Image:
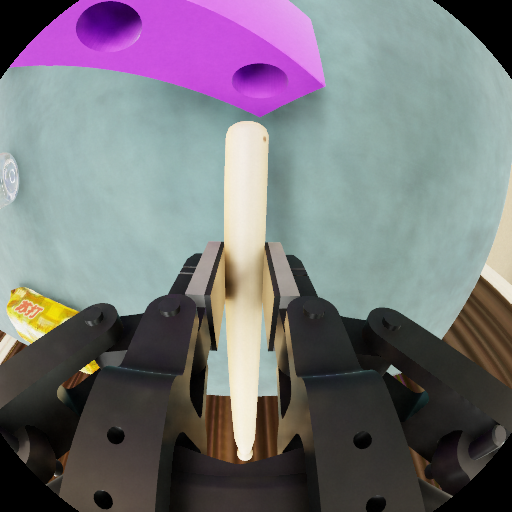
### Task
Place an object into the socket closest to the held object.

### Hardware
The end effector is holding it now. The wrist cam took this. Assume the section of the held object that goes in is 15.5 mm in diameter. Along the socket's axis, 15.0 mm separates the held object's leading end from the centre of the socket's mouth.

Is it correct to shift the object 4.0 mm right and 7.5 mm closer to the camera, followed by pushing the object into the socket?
No. Swing the object's tail end 12.2 degrees closer to the camera, pivoting on its leading end. Then make that move, and guide it straight in.
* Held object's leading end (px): (247, 123)
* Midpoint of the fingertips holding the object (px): (243, 271)
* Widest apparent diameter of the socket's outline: 57 px
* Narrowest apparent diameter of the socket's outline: 35 px
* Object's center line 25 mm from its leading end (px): (245, 188)
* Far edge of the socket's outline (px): (259, 98)
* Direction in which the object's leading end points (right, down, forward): [0.03, -0.96, -0.27]
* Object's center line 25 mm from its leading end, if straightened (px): (245, 185)
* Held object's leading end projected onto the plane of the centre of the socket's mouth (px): (248, 93)
